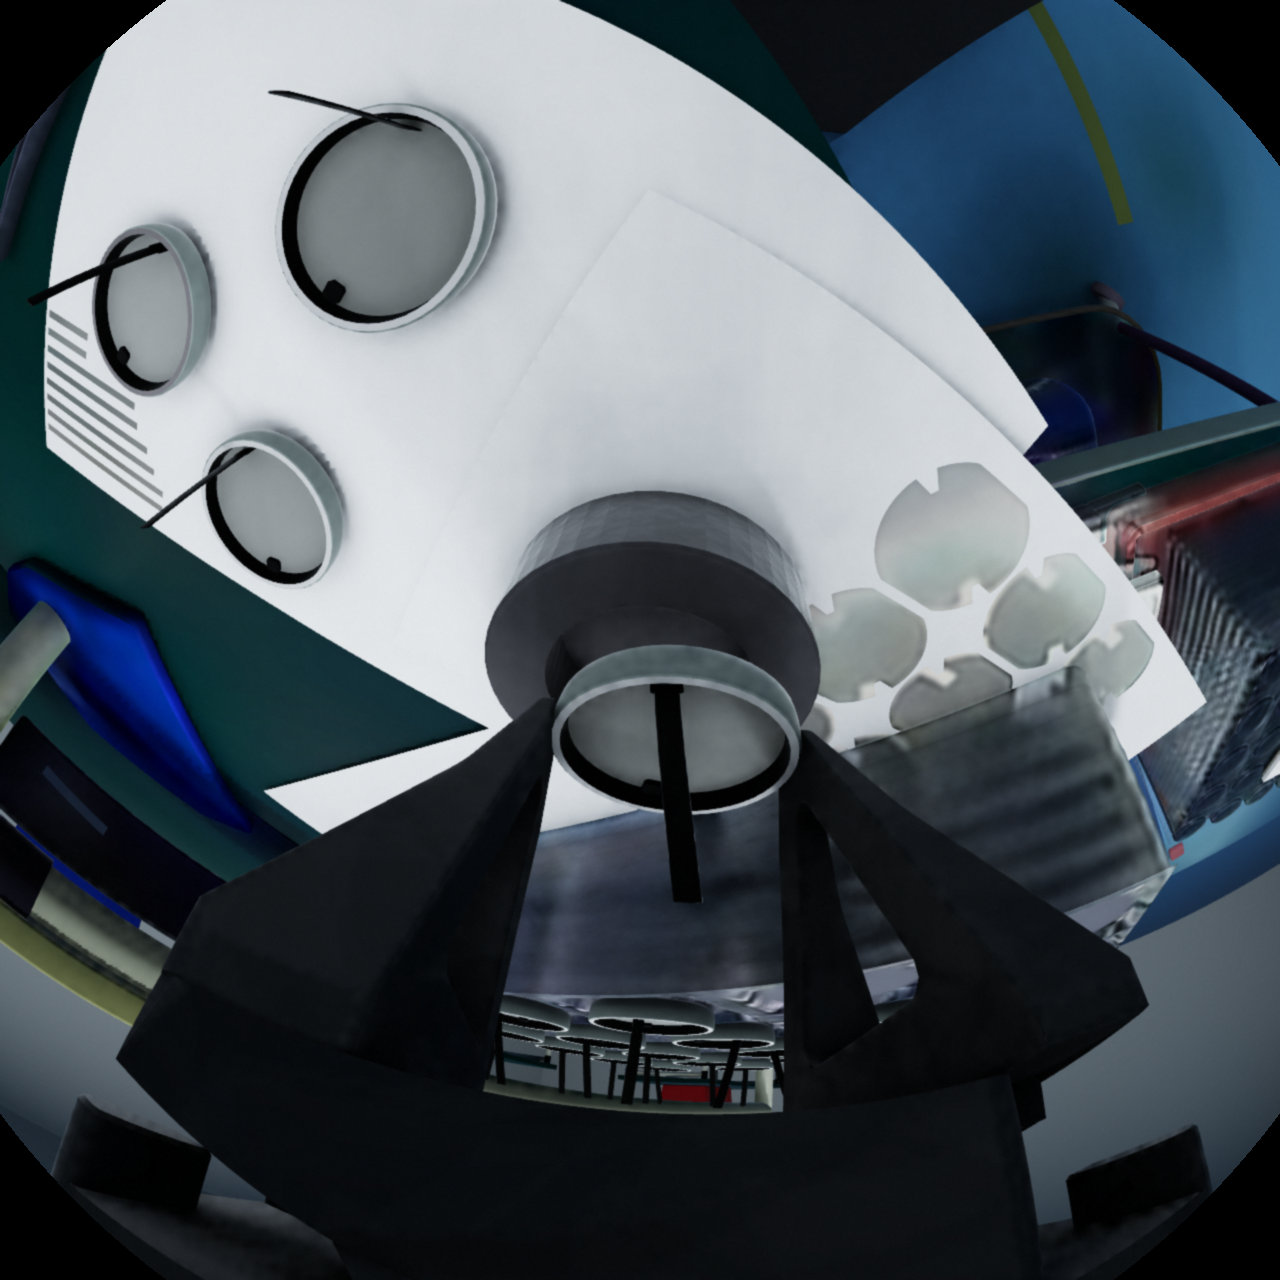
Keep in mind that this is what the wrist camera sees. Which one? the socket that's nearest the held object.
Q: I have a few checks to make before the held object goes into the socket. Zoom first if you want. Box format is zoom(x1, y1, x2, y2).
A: zoom(430, 420, 1000, 990)
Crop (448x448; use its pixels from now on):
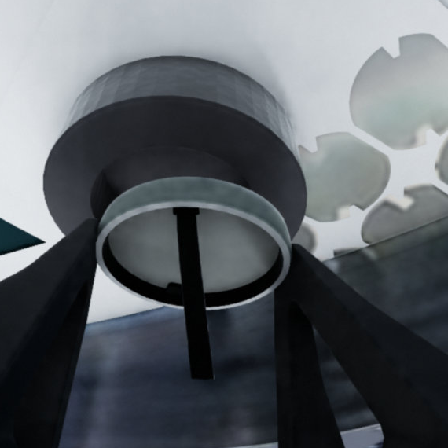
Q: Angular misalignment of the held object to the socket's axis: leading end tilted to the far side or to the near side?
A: near side
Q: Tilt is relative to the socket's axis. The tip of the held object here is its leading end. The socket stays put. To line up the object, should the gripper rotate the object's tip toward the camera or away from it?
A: Rotate the tip 3° away from the camera.
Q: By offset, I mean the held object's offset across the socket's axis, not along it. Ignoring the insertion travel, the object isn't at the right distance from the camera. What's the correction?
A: Move it farther from the camera.
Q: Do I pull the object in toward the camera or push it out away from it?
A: Push it out away from the camera, 10.4 mm.
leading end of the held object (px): (194, 236)
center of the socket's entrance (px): (172, 211)
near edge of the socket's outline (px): (176, 146)
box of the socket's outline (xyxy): [90, 146, 256, 261]
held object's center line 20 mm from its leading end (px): (188, 306)
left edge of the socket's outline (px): (90, 204)
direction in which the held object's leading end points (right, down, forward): [0.11, -0.71, 0.70]
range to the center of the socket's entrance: 12.9 cm
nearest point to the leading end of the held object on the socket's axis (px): (167, 258)
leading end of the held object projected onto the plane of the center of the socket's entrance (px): (197, 188)
